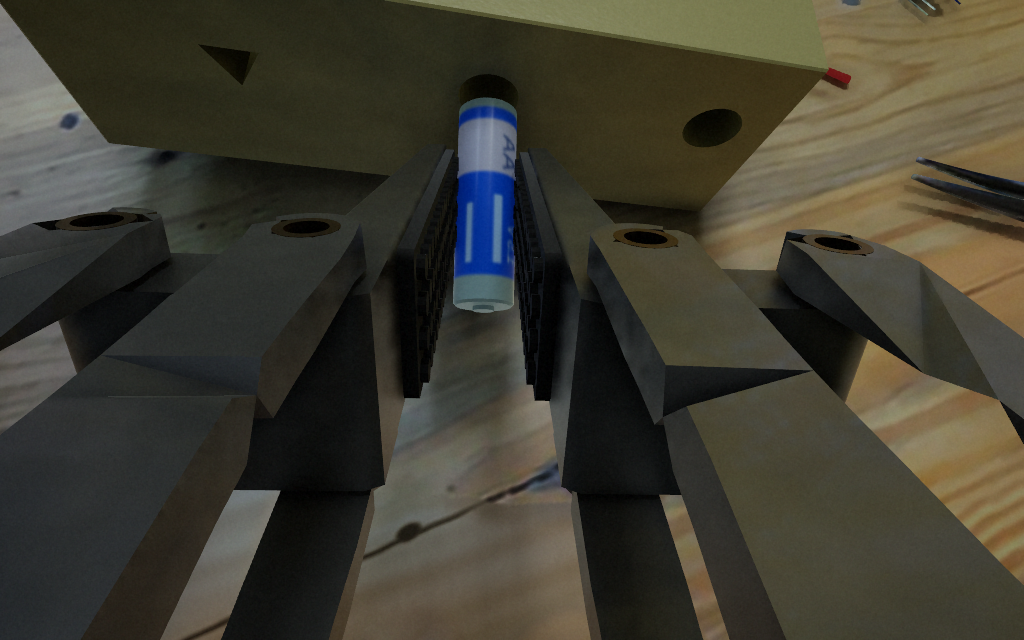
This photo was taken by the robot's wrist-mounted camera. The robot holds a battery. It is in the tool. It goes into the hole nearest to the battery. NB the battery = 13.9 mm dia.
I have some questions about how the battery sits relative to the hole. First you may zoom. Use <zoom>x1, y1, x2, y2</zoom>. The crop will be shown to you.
<zoom>260, 30, 580, 350</zoom>
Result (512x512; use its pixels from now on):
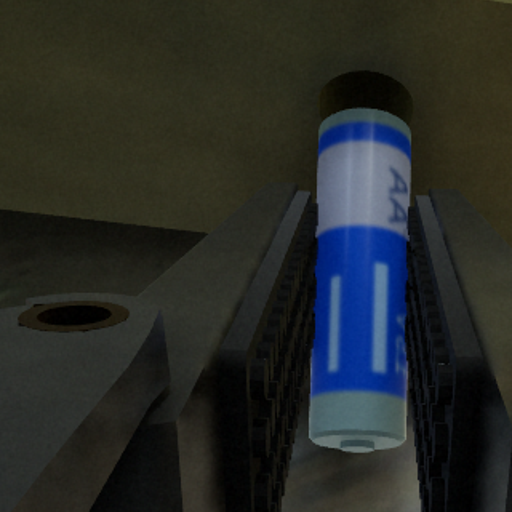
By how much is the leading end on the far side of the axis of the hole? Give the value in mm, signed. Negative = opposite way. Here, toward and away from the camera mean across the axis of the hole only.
0.4
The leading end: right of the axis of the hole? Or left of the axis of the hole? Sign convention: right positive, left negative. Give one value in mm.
0.0
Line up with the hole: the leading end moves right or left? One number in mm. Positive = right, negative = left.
0.0
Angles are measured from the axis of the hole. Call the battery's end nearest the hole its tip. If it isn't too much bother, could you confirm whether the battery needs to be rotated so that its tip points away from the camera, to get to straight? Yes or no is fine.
Yes
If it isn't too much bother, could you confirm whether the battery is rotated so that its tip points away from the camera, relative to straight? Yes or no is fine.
No
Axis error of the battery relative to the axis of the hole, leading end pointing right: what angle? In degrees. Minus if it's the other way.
-1
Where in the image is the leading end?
[365, 130]
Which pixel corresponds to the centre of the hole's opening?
[365, 108]
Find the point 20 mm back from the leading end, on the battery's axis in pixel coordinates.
[362, 256]
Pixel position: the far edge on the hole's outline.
[364, 141]
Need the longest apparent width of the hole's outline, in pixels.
97
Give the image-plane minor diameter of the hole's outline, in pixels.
71
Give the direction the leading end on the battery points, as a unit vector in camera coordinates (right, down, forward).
[0.02, -0.99, 0.15]
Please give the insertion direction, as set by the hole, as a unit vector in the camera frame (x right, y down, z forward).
[0.02, -0.93, 0.36]
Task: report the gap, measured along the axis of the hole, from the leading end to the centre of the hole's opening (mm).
4.0
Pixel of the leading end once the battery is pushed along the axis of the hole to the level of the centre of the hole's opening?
[365, 109]
